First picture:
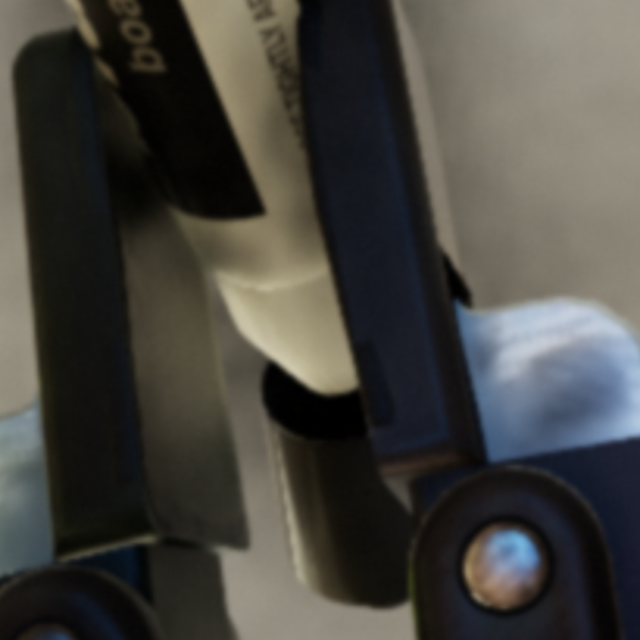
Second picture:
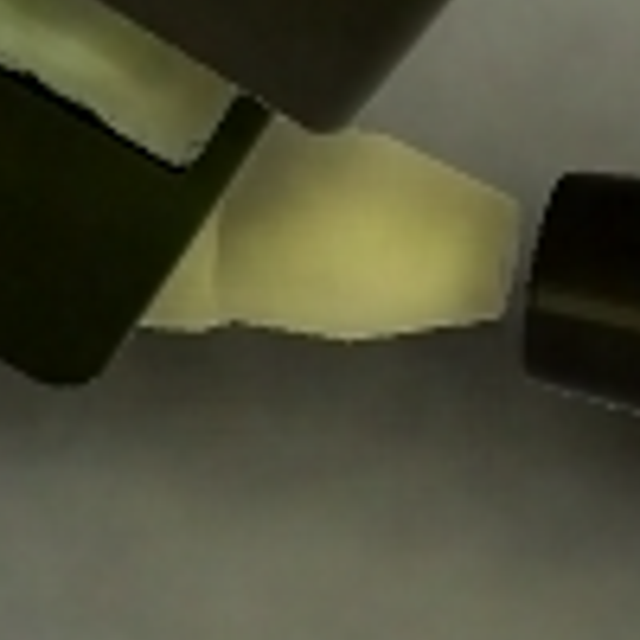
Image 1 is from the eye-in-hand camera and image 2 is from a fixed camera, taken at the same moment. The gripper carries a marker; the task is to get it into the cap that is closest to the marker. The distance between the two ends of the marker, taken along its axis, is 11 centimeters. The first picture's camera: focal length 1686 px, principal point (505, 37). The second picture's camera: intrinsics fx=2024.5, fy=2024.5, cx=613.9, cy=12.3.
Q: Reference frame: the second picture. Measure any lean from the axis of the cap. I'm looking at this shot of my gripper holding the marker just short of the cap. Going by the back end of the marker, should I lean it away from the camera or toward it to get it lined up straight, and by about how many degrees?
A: Away from the camera, 5°

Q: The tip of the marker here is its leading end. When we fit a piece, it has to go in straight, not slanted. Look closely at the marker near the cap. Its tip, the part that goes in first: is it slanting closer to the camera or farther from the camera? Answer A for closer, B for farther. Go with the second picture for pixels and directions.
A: B

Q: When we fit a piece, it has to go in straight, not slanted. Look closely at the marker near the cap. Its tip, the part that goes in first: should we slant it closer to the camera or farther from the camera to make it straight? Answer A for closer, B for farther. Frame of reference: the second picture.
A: A
